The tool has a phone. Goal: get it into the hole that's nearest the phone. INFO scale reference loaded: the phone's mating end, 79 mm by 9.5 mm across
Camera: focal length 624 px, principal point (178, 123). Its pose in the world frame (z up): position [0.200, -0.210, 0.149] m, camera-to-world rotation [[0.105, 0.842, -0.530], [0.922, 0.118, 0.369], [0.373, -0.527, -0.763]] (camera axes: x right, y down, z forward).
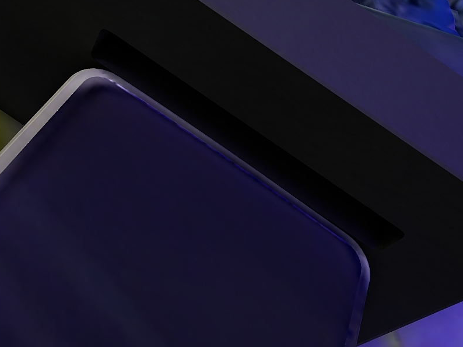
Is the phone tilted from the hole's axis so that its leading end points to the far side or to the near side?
Far side

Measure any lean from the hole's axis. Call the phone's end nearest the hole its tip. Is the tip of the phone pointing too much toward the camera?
No

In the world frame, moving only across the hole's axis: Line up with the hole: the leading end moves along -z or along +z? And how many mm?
+z, 7 mm

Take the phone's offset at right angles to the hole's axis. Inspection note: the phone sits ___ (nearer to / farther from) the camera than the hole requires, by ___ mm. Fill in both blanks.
Farther from, 7 mm

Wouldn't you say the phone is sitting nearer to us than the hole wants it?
No

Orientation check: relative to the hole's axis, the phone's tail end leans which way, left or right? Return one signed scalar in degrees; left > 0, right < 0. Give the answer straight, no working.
-1

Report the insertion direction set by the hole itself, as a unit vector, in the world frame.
[-0.83, 0.55, 0.00]

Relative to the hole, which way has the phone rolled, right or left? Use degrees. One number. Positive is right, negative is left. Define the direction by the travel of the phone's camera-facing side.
1

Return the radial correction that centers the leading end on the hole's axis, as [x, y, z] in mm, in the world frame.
[0.1, 0.1, 7.4]

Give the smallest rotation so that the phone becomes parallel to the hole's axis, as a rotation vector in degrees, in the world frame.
[3, 4, -1]

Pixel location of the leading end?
(226, 164)

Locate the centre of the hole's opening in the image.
(244, 143)

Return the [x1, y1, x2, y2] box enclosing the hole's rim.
[89, 25, 407, 252]

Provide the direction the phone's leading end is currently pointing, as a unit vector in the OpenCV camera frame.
[0.38, -0.60, 0.71]

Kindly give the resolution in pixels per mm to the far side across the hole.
3.0

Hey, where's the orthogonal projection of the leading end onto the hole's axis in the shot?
(241, 148)

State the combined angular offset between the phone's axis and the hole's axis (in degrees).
5°
